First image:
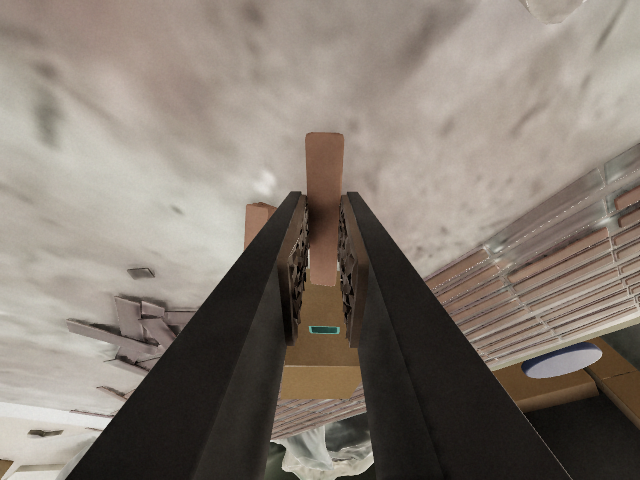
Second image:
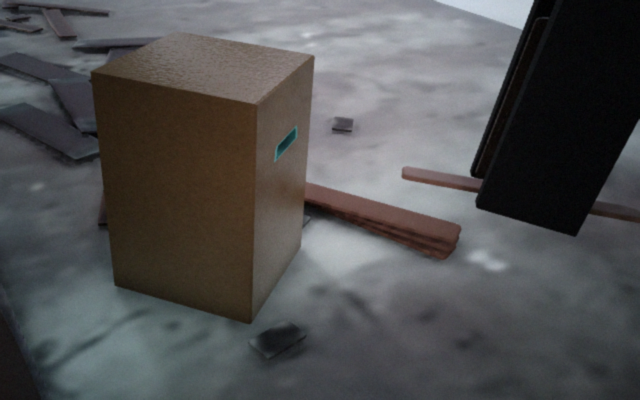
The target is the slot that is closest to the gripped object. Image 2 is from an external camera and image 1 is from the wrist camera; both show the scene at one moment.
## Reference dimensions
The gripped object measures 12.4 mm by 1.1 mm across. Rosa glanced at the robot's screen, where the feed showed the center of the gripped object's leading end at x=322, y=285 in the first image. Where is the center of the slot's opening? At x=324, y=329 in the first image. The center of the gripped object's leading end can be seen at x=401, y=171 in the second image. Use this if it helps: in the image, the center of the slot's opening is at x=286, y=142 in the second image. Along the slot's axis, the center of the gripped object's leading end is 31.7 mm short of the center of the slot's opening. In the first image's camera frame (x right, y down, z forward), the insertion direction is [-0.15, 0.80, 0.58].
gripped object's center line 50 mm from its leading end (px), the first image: x=323, y=182
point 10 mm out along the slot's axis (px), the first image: x=327, y=319
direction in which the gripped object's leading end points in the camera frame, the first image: [0.00, 0.83, 0.56]
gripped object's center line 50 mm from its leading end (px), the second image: x=587, y=205
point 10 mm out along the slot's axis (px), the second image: x=321, y=149
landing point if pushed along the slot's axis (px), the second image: x=293, y=148
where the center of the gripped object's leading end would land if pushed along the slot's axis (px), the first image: x=313, y=322
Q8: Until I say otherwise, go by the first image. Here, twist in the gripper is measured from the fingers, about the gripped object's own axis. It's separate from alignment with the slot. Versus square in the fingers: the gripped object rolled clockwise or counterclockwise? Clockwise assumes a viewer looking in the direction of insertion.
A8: clockwise
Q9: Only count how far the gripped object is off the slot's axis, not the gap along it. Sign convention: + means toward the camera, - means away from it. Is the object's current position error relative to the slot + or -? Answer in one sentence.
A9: The error is -.
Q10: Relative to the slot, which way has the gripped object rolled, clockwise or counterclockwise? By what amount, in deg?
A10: clockwise, 13 degrees
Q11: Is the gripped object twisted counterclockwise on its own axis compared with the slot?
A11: no
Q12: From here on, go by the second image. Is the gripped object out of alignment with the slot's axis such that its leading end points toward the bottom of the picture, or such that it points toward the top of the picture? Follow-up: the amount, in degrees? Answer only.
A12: down, 2 degrees
